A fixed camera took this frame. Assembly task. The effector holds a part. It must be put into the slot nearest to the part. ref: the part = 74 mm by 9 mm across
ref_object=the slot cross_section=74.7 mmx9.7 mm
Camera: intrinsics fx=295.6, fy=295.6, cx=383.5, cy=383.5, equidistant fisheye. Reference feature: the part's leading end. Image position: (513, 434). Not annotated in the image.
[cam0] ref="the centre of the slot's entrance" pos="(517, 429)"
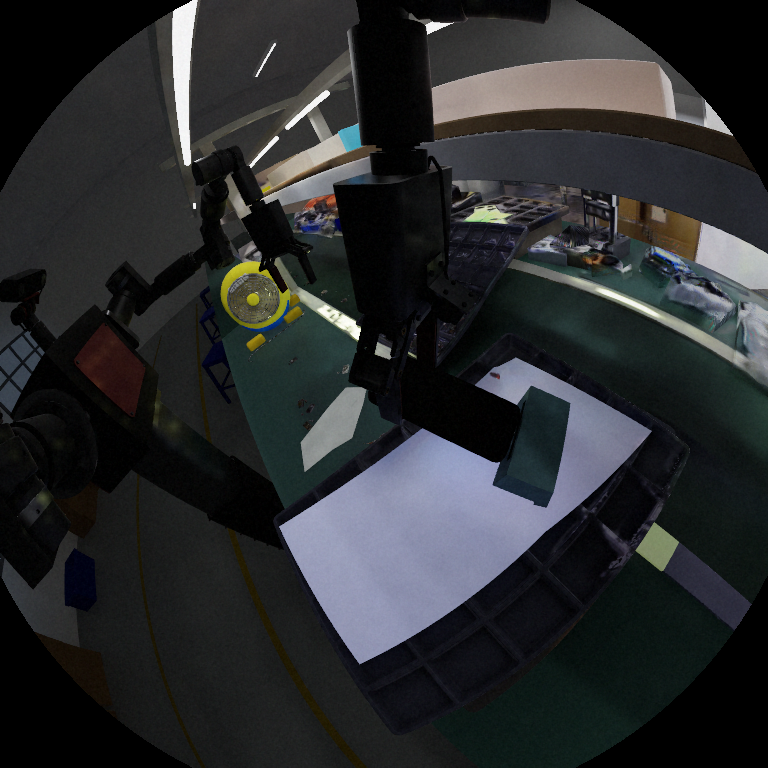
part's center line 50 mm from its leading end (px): (470, 414)
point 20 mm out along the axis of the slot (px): (500, 422)
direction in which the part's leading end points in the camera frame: [0.86, 0.40, -0.32]
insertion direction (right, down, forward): [0.89, 0.38, -0.25]
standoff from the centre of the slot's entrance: 4 mm
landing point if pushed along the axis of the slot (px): (516, 436)
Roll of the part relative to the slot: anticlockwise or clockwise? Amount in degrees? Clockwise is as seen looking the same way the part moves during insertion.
anticlockwise, 7°
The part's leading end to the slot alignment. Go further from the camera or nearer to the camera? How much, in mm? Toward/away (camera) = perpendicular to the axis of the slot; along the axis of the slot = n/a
Can't tell exactly from this view: somewhere between 6 mm further and 27 mm further. I'd look again from closer, or from another side.
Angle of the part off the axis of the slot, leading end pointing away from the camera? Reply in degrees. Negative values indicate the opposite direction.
-4
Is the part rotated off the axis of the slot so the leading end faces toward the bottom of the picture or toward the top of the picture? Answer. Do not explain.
down
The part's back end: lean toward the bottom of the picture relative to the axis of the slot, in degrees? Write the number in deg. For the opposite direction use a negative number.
-2
